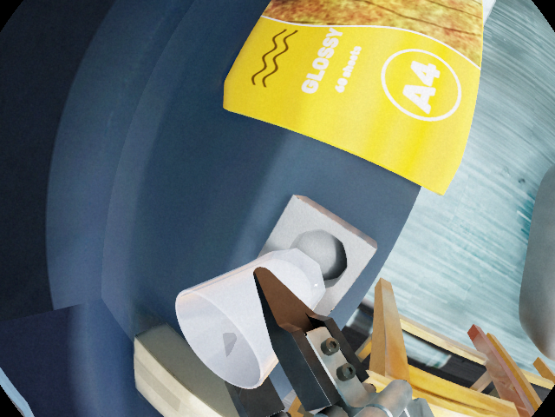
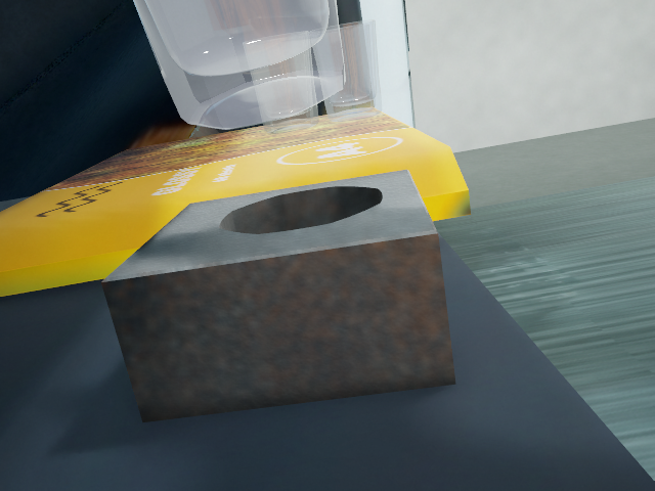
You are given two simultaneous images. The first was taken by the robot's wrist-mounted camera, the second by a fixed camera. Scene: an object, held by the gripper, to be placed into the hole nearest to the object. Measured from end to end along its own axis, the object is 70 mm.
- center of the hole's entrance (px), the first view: (316, 260)
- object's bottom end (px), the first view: (295, 278)
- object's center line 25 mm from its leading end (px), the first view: (272, 297)
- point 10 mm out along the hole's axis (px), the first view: (312, 263)
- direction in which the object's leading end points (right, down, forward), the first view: [0.54, -0.18, 0.82]
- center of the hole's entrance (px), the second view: (301, 207)
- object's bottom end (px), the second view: (268, 100)
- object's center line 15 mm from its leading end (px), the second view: (251, 39)
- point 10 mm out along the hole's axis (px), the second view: (294, 171)
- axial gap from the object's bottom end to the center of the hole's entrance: 30 mm
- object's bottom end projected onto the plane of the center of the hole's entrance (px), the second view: (290, 215)
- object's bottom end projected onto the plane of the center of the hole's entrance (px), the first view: (308, 266)
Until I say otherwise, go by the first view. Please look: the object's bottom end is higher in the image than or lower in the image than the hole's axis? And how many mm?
5 mm lower
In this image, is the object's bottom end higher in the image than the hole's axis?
no
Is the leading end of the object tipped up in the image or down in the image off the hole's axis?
up
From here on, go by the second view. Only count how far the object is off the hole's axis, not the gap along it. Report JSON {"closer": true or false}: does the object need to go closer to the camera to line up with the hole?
{"closer": false}
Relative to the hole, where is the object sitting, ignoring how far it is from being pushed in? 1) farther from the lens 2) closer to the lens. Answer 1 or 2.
2
